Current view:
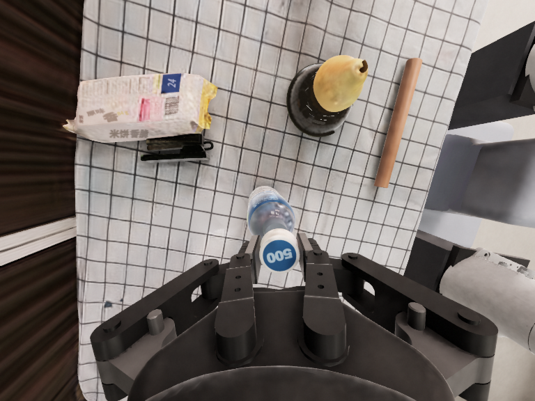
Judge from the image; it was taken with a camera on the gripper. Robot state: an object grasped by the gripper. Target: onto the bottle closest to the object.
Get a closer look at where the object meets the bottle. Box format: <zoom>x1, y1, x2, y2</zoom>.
<zoom>220, 190, 320, 290</zoom>
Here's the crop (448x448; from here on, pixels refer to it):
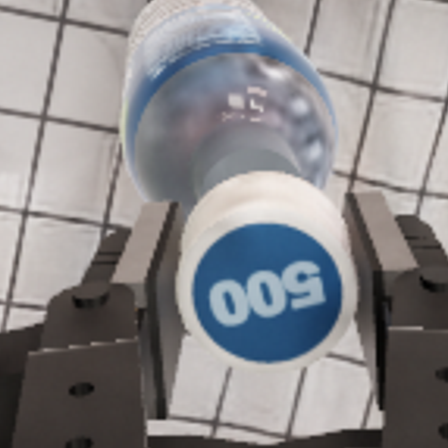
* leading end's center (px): (265, 252)
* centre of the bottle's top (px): (253, 199)
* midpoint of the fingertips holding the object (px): (265, 259)
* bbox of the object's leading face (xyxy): [180, 171, 350, 330]
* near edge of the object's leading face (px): (238, 175)
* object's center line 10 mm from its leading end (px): (266, 275)
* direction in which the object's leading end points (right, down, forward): [0.05, -0.16, 0.99]
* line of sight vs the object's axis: 23 degrees
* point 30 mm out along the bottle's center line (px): (273, 253)
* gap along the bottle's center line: 39.8 mm
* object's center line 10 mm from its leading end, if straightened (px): (273, 276)
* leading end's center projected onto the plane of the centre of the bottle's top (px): (240, 179)
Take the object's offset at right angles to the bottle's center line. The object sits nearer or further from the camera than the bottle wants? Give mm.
Nearer, 5.5 mm.
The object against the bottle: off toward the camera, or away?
toward the camera
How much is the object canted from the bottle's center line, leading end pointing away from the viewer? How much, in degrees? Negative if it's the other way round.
4
